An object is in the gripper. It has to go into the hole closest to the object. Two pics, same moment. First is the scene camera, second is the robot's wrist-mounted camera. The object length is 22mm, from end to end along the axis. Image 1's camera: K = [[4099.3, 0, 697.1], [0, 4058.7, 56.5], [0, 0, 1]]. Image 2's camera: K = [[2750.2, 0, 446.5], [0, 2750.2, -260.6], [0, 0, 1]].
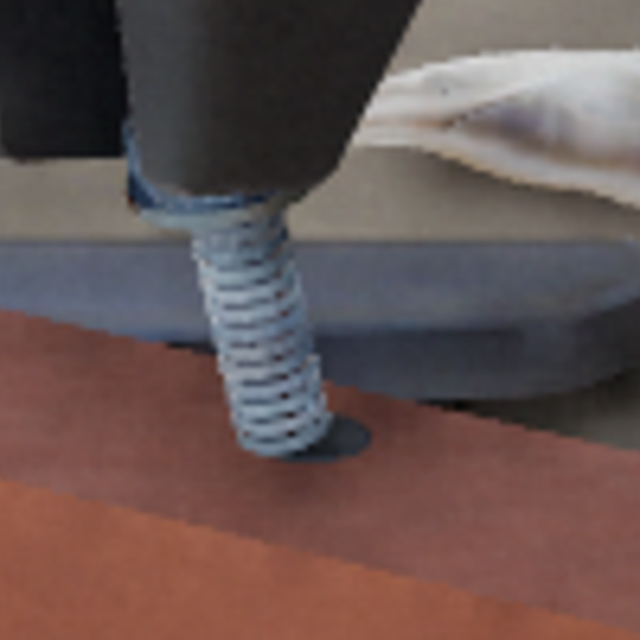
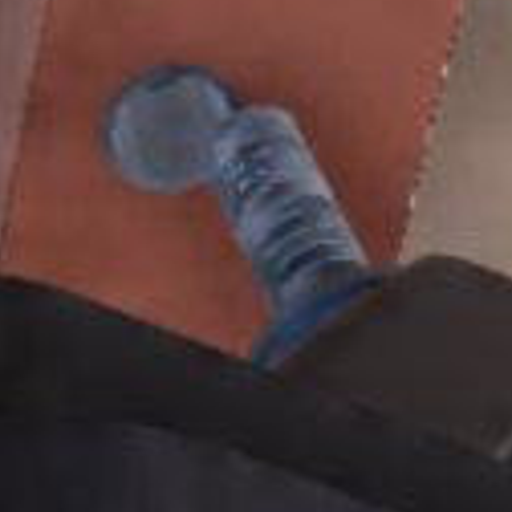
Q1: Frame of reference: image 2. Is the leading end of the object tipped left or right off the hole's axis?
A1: Left

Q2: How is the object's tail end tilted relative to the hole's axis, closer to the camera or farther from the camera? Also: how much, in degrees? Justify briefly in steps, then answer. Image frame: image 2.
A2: If it were straight, the object would be seen about 30° from end-on
It's seen about 43° from end-on
Its tail end leans 43 - 30 = 13° farther from the camera, so its leading end points closer to the camera
Answer: 13° farther

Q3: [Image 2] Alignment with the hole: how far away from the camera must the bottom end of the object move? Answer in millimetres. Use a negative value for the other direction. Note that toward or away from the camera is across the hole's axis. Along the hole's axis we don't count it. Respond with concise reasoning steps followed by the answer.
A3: Image 2: leading end at x=250, y=146, hole at x=172, y=128
Image 1: leading end at x=283, y=429, hole at x=306, y=435
Let g be the gap along the axis, d the offset away from image 2's camera, and s the offset to the right in image 2
s ≈ 3.8 mm
In image 2 it looks 2.2 mm out along the axis: 0.48 g + 0.88 d - 0.02 s = 2.2
In image 1 it looks 0.3 mm out along the axis: 0.91 g - 0.01 d - 0.41 s = 0.3
Solving: g = 2.1 mm, d = 1.5 mm
Answer: -1.5
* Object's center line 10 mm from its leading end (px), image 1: x=251, y=286
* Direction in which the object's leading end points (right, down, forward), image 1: [0.14, 0.89, 0.42]
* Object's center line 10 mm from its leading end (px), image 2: x=307, y=263
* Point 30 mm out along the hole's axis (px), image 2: x=260, y=431
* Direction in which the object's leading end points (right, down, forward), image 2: [-0.36, -0.50, 0.79]
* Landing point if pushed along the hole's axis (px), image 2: x=244, y=129
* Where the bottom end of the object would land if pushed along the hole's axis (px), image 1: x=281, y=460
